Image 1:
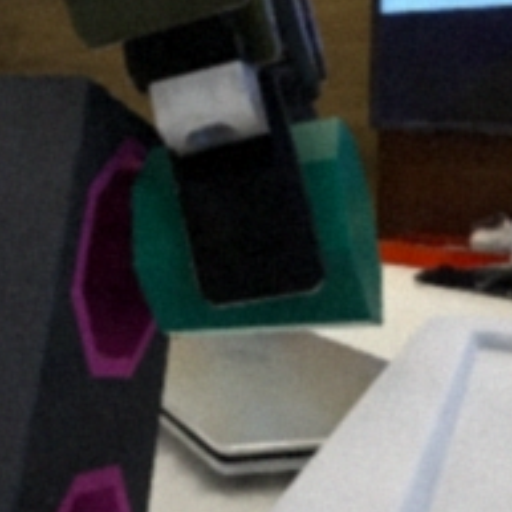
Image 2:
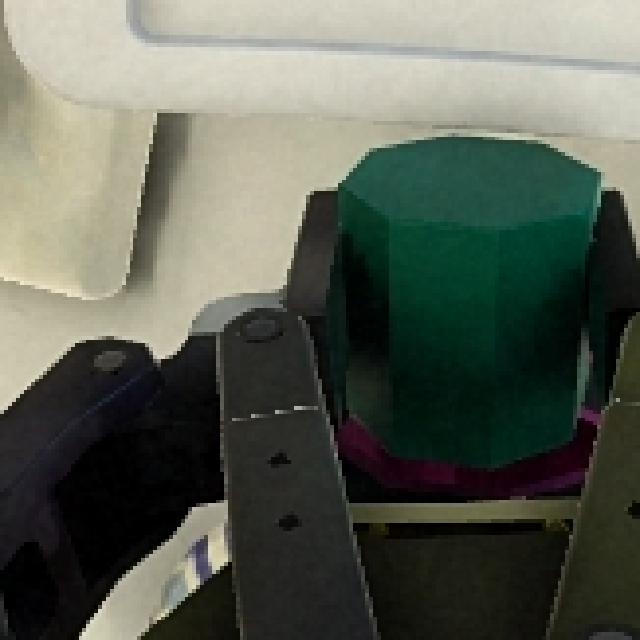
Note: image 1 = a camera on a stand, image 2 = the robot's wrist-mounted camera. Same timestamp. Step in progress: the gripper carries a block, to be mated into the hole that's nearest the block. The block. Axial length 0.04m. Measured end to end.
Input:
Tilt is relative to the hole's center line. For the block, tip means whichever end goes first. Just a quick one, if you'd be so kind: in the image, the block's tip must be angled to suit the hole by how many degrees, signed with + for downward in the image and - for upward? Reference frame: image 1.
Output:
-11°

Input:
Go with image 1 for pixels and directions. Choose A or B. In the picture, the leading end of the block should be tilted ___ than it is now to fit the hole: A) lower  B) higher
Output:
B

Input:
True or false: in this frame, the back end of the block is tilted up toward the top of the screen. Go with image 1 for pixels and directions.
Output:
True

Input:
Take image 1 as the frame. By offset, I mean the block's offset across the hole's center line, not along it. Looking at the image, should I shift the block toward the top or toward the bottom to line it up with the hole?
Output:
Shift it toward the bottom of the image.

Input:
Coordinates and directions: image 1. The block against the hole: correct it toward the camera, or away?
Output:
toward the camera

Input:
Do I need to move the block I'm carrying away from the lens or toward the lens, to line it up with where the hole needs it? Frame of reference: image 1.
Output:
I need to move it toward the lens.

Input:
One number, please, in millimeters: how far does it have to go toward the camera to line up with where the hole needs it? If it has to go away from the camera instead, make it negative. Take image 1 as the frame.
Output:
+1.6 mm
